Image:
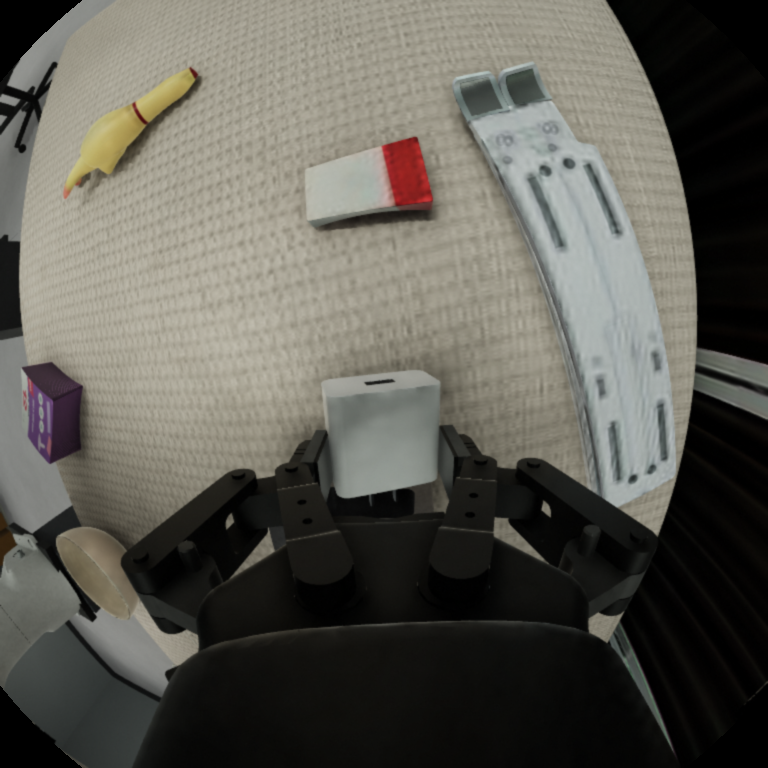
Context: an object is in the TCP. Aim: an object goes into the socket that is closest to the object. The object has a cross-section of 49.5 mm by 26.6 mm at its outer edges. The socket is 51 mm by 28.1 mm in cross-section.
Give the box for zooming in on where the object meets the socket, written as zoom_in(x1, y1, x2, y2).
zoom_in(280, 350, 550, 620)
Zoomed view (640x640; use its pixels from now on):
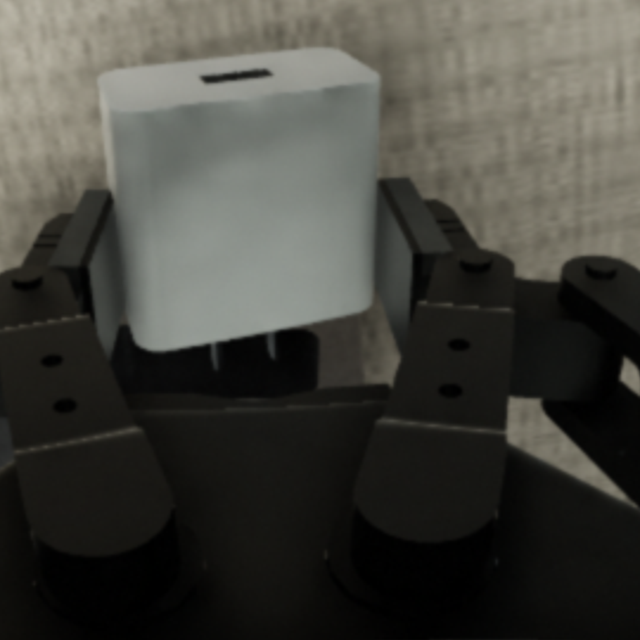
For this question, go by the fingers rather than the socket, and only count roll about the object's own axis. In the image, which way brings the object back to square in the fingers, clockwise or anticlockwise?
clockwise
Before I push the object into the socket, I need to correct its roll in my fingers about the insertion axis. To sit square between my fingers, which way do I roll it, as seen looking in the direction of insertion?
Clockwise
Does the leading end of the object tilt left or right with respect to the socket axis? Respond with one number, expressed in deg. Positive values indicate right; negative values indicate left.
0
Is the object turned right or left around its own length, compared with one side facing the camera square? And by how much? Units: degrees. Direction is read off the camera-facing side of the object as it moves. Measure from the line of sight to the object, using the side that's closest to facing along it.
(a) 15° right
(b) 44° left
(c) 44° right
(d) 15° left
a
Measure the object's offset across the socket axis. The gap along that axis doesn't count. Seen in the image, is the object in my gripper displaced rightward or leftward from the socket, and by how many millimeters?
Rightward, 9.5 mm
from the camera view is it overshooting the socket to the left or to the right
to the right
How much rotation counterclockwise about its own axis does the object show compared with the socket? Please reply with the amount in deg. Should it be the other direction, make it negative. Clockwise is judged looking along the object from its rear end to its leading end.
22
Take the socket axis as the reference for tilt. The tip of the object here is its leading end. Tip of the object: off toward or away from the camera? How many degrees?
Away, 4°
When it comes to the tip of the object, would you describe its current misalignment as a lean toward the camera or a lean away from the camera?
Away
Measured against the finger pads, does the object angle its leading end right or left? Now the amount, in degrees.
0°
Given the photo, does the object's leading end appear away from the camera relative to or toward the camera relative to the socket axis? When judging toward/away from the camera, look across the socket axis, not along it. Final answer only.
Toward
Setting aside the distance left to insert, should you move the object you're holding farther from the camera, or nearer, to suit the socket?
Farther
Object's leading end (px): (246, 362)
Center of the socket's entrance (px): (202, 359)
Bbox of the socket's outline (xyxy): [74, 323, 319, 399]
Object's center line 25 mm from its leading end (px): (242, 264)
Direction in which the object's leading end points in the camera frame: [0.03, 0.96, 0.29]
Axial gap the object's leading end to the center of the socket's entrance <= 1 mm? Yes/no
Yes
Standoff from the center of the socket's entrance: 0.6 mm
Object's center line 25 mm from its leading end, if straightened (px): (241, 260)
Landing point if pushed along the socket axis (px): (246, 364)
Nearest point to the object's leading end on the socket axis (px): (202, 357)
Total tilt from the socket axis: 4°
